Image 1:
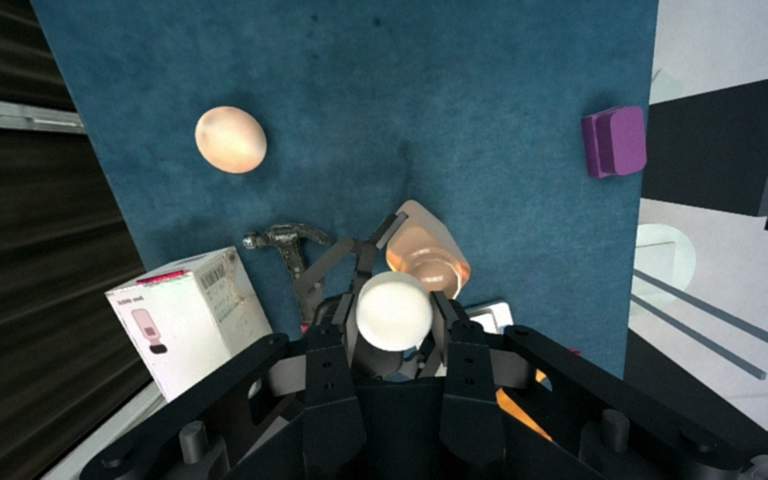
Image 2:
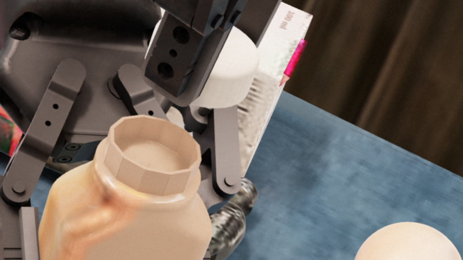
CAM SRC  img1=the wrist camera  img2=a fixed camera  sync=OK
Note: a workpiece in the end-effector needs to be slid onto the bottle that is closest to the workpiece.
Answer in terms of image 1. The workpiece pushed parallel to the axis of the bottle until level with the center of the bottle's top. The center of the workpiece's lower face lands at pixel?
(394, 288)

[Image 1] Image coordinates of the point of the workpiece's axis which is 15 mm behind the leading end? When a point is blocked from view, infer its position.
(394, 318)

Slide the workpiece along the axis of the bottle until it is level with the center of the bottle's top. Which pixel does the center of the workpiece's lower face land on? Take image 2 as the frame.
(181, 116)

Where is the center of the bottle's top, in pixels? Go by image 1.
(432, 284)

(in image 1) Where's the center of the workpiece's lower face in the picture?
(393, 304)

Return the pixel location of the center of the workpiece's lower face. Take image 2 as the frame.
(196, 74)

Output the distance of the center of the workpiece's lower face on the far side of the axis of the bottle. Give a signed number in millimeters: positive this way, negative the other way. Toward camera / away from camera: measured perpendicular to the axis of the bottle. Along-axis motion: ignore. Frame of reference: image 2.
24

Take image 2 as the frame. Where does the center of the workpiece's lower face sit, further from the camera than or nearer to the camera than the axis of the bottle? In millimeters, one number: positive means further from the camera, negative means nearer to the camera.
24

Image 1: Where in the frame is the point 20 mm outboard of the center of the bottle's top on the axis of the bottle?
(436, 299)

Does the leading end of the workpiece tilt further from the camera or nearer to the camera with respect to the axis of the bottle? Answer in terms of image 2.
further

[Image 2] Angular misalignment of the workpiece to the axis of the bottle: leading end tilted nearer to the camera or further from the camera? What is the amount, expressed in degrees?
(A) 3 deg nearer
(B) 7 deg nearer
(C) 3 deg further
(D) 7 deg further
C

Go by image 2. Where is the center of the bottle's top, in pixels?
(156, 143)

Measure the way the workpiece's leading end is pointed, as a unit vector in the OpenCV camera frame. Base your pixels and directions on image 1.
[0.01, -0.27, 0.96]

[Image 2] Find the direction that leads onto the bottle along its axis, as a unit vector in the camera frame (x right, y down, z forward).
[-0.32, 0.78, 0.53]

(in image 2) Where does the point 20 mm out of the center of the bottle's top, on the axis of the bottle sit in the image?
(171, 99)

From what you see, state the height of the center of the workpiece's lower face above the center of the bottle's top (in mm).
20 mm

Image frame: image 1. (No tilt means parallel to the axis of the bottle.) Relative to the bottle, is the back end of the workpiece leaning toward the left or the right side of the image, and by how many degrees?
Toward the right side, 3 degrees

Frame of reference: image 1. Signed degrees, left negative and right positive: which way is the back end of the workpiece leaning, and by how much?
+3°
